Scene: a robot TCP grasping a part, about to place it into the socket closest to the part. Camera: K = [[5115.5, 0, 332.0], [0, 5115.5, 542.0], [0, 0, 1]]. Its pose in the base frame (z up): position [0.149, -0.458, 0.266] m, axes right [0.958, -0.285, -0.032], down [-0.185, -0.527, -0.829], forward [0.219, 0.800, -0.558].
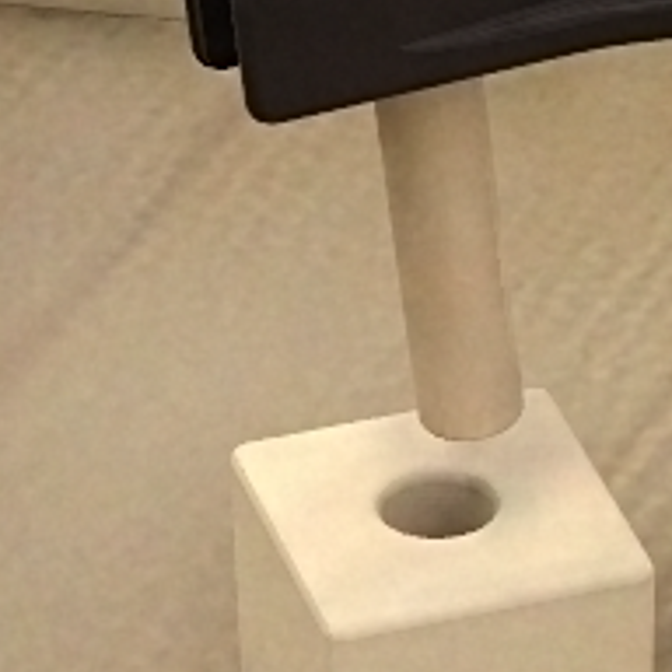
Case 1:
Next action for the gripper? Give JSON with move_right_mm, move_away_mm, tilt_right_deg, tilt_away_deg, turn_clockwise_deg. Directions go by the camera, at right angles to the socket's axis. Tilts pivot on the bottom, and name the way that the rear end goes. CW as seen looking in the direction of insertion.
{"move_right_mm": -3.0, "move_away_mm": 1.8, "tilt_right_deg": 5, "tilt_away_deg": 2, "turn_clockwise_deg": 0}

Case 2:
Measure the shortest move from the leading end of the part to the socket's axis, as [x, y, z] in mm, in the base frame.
[-2.3, 2.6, 0.0]

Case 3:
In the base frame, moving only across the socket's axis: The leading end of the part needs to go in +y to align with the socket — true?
yes

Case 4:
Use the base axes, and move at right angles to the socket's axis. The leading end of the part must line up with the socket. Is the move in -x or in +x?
-x

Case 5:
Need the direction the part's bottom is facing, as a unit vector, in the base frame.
[0.10, 0.01, -0.99]

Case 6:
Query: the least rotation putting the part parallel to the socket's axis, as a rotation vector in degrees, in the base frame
[-1, 6, 0]

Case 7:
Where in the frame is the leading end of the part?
[471, 412]

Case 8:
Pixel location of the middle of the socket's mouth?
[437, 500]

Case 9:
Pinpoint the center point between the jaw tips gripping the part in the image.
[218, 28]

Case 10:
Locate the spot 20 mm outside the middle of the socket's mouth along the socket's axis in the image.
[432, 296]

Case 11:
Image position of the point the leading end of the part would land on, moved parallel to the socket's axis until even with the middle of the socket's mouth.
[473, 510]

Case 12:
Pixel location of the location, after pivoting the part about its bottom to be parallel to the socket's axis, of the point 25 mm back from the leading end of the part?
[466, 149]
